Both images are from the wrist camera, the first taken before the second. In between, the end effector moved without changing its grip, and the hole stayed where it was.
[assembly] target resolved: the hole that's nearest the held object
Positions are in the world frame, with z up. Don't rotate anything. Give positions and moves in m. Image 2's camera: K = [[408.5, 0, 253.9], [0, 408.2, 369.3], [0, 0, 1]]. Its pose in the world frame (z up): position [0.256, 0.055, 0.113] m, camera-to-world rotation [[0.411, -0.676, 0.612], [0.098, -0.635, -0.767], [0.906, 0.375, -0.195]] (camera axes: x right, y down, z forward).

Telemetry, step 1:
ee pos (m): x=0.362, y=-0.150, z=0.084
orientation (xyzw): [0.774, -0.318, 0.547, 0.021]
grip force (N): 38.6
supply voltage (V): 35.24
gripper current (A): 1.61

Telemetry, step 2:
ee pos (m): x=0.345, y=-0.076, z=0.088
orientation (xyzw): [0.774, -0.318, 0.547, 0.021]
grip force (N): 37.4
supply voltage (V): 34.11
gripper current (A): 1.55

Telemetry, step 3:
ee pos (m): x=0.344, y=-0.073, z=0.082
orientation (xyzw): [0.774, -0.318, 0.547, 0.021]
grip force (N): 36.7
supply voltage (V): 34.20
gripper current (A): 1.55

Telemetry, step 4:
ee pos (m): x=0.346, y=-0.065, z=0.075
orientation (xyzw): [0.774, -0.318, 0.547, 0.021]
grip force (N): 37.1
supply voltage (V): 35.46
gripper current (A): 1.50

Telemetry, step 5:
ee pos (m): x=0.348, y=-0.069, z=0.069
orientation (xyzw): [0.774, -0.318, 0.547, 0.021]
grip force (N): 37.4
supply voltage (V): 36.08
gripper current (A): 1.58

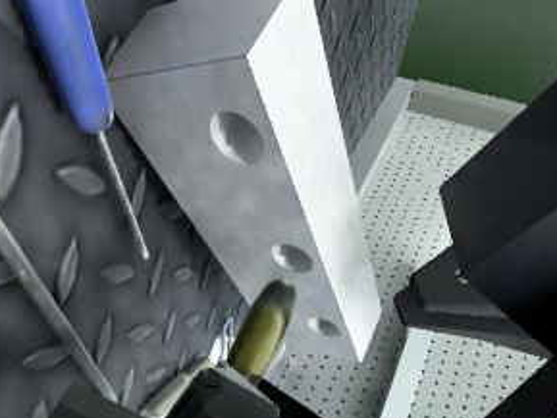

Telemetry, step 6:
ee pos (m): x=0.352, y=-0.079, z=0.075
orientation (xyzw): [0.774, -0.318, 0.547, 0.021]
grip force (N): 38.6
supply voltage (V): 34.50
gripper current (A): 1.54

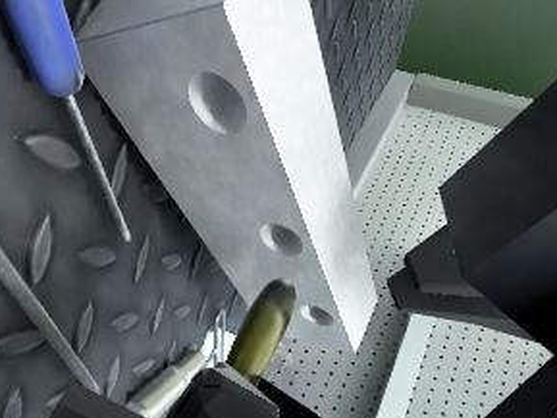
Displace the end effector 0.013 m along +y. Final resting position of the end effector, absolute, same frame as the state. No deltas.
x=0.352, y=-0.066, z=0.075

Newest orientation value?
[0.774, -0.318, 0.547, 0.021]

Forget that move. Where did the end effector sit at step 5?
x=0.348, y=-0.069, z=0.069
